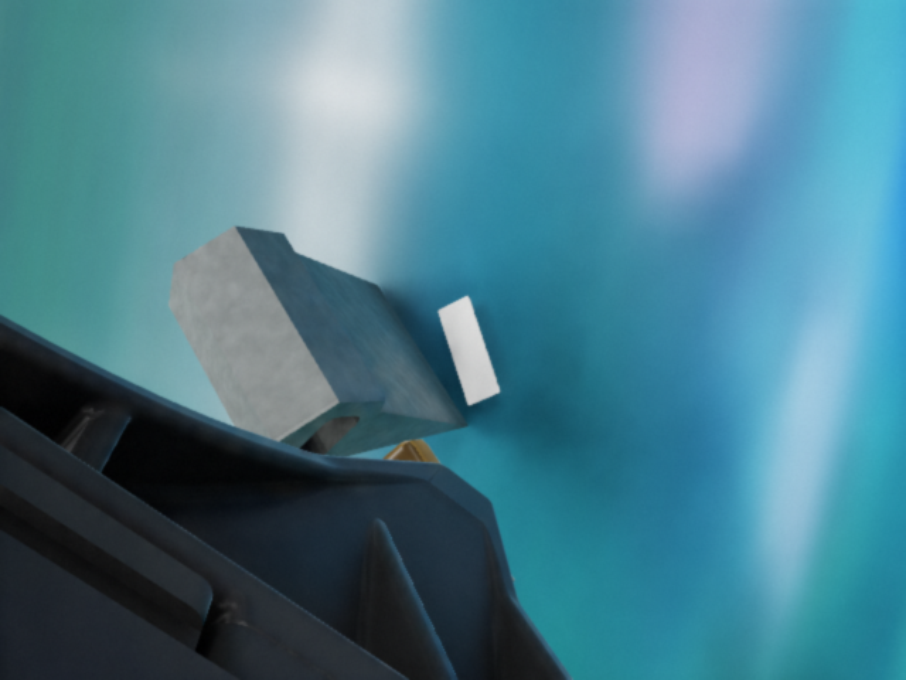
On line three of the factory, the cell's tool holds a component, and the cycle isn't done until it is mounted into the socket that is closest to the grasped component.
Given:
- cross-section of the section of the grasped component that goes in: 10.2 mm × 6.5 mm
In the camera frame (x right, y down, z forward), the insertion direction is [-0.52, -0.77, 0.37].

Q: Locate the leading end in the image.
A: [394, 453]
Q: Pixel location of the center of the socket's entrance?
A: [325, 439]
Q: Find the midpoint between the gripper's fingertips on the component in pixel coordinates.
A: [433, 507]
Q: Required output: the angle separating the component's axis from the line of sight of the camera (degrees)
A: 76°
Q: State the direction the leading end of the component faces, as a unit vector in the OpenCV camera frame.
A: [-0.55, -0.78, 0.30]
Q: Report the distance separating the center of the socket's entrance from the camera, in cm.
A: 17.7 cm
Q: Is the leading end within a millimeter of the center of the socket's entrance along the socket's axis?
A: No
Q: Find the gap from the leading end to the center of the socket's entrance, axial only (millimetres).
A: 9.3 mm
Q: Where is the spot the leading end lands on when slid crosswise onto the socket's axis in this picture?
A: [351, 484]
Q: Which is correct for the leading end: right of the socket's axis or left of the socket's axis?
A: Right
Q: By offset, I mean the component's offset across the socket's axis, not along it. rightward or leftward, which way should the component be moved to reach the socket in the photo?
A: leftward
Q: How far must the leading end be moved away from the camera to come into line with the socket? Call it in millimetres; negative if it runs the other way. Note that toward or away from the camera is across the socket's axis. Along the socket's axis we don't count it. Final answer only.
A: 2.7
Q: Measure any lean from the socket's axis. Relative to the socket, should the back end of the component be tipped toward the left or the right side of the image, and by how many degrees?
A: Toward the left side, 2 degrees
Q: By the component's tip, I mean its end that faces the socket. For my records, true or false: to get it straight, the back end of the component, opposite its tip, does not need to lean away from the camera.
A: True
